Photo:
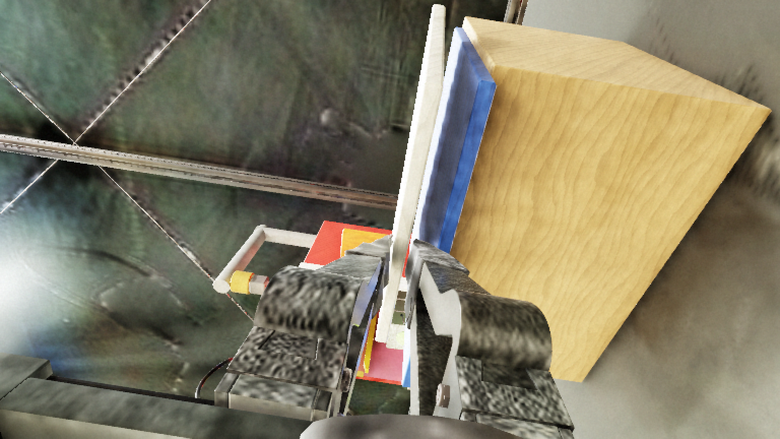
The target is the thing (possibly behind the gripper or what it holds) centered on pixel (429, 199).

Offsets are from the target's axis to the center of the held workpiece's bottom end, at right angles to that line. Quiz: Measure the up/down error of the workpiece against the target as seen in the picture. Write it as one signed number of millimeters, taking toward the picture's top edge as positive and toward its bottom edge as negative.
+9.0 mm
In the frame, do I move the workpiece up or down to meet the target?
down
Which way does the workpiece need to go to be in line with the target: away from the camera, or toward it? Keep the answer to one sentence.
It needs to go away from the camera.
